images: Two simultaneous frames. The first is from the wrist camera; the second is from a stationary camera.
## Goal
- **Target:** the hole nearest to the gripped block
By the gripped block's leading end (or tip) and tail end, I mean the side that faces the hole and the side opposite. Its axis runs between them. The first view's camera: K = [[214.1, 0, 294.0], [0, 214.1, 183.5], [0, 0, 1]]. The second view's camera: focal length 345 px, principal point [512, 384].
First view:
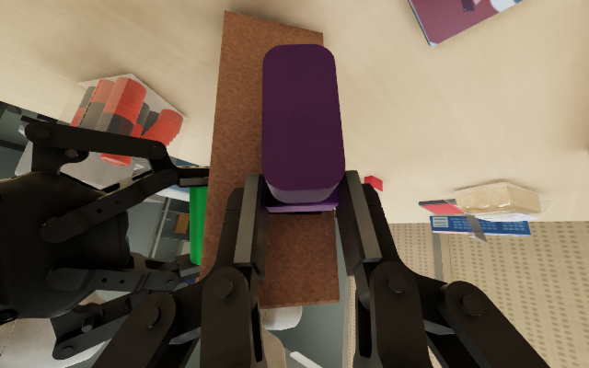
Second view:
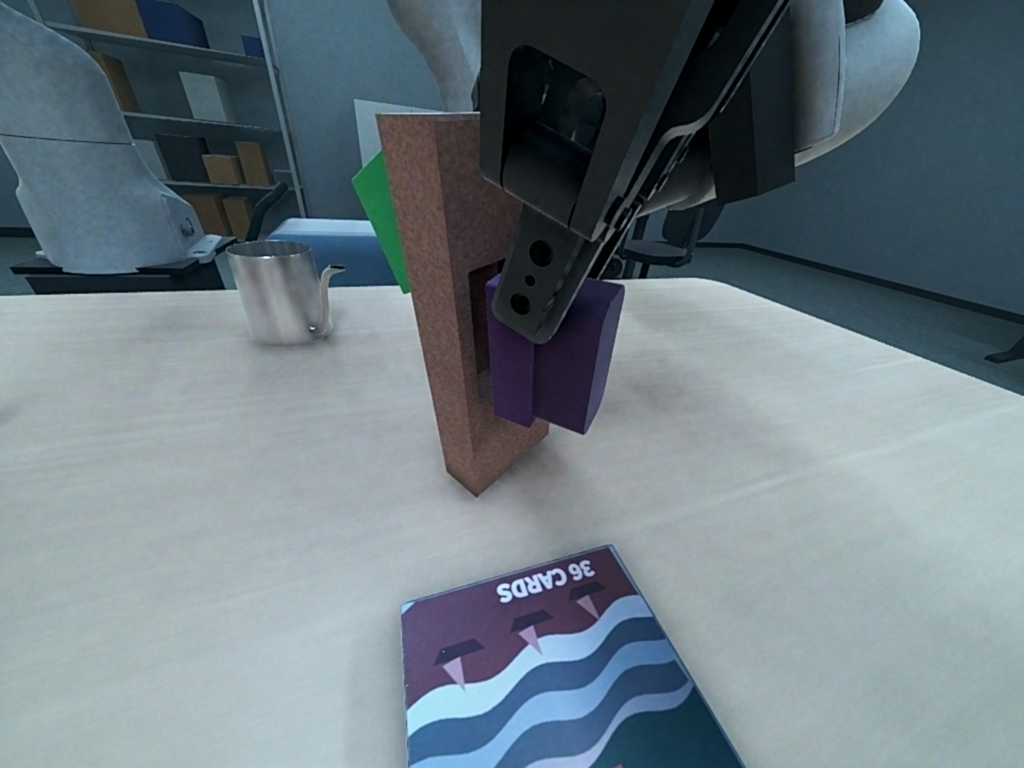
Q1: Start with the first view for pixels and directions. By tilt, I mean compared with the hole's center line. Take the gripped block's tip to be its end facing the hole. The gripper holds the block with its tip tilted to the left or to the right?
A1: The tip is tilted to the right.

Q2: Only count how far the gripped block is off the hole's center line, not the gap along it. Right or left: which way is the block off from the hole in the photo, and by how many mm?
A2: Right, 2.3 mm

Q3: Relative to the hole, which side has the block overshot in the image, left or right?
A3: Right

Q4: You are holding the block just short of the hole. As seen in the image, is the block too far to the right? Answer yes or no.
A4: Yes
